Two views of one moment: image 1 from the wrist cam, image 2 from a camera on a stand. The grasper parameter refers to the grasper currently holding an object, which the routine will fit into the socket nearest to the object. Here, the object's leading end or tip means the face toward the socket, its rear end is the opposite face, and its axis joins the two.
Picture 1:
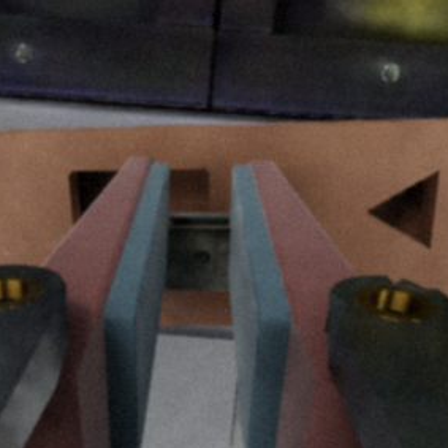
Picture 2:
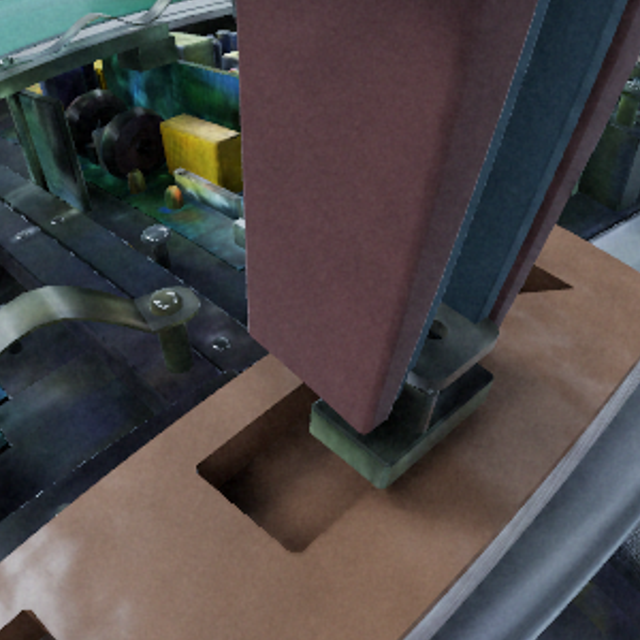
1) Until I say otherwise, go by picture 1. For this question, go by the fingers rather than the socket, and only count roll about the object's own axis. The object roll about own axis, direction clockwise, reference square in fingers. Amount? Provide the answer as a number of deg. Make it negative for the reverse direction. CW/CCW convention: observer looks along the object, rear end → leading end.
-1

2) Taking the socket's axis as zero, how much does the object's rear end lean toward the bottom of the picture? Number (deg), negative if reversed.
3

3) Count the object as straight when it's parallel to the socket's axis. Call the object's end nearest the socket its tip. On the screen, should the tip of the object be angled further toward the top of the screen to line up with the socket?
No

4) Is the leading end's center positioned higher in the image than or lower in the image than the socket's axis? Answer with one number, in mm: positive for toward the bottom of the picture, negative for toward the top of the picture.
5.2

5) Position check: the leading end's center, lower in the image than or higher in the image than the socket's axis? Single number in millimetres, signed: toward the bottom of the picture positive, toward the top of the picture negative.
5.2

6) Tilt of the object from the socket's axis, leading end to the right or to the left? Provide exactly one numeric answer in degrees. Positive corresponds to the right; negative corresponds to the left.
-1
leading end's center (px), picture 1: [188, 242]
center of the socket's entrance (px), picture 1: [140, 215]
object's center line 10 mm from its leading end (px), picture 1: [187, 255]
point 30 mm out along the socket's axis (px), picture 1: [119, 246]
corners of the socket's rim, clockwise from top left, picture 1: [68, 171], [208, 168], [209, 258], [76, 260]
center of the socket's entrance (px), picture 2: [321, 443]
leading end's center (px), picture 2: [402, 412]
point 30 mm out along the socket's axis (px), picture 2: [324, 253]
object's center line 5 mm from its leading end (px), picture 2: [408, 387]
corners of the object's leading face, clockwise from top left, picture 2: [307, 430], [417, 348], [487, 399], [381, 491]
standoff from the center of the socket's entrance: 2.4 mm
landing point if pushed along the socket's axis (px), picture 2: [400, 424]
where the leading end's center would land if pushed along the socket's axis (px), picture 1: [188, 240]

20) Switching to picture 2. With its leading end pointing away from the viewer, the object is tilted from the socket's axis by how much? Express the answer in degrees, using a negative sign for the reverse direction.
1
